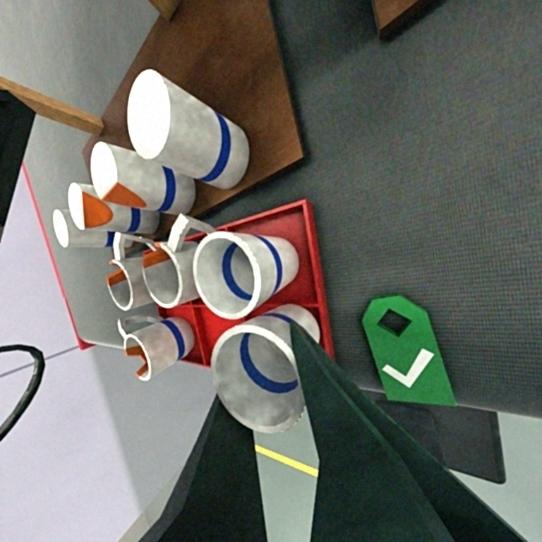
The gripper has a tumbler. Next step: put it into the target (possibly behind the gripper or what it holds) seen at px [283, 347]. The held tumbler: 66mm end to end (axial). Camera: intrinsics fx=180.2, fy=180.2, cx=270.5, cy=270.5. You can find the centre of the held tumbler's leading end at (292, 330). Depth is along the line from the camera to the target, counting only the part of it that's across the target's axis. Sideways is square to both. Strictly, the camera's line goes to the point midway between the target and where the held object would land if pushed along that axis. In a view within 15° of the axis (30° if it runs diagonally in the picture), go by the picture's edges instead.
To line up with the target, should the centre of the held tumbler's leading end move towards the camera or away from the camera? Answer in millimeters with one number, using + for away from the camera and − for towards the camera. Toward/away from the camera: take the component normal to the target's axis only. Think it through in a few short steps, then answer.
Leading end at (292, 330), target at (283, 347)
Gap along the axis ≈ 5.5 mm
Pushed straight in, it lands at (294, 327)
Its miss has a component of 22.0 px towards the camera
Scale that way ≈ 0.92 px/mm
Offset = 22.0 / 0.92 = 23.9 mm
So: 23.9
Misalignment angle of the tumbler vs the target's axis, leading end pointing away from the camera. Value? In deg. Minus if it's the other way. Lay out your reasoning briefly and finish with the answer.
Leading end at (292, 330)
50 mm back along its center line: (266, 361)
If it were straight, that would be at (258, 370)
The difference has a component of 10.6 px towards the camera
At about 1.24 px/mm, that's 10.6 / 1.24 = 8.5 mm
Its rear end leans asin(8.5 / 50) = 10° that way, so its leading end points away from the camera
So: 10
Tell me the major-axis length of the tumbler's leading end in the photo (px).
57 px
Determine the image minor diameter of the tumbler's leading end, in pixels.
49 px
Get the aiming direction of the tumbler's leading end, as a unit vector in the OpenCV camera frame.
[0.39, -0.04, 0.92]
